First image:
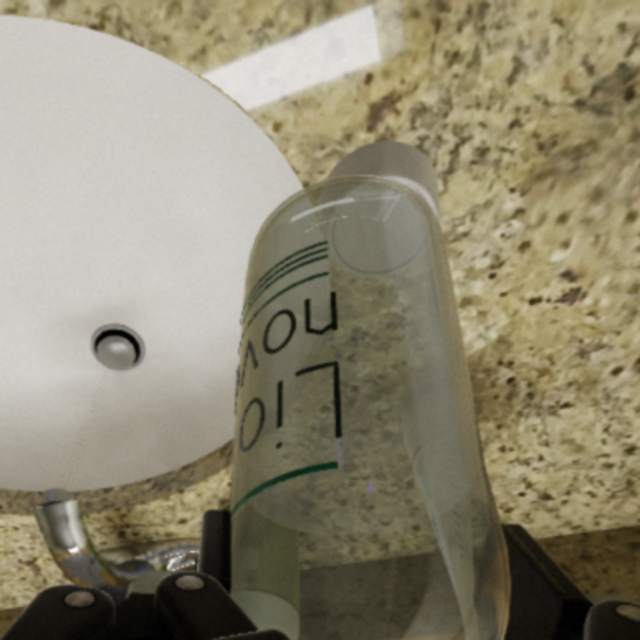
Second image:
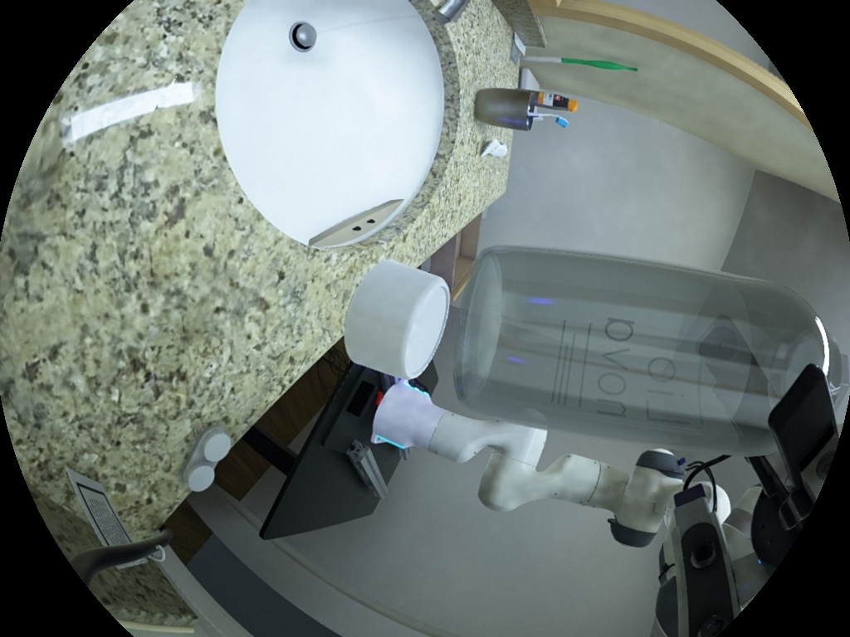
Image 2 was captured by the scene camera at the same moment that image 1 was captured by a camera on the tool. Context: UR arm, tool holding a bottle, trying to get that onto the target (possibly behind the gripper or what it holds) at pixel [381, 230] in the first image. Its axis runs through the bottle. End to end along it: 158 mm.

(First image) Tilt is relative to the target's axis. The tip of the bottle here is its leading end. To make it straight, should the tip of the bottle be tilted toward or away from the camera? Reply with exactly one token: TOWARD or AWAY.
AWAY
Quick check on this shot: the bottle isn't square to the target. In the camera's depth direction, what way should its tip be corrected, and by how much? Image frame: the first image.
Away from the camera, 10.5°
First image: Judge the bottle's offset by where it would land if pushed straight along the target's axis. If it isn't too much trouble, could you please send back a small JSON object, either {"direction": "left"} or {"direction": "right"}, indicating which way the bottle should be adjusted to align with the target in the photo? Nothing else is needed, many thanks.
{"direction": "right"}
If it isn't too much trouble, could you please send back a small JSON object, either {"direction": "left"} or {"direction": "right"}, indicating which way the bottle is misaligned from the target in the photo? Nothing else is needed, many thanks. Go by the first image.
{"direction": "left"}
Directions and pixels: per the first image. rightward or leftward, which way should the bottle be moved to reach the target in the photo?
rightward
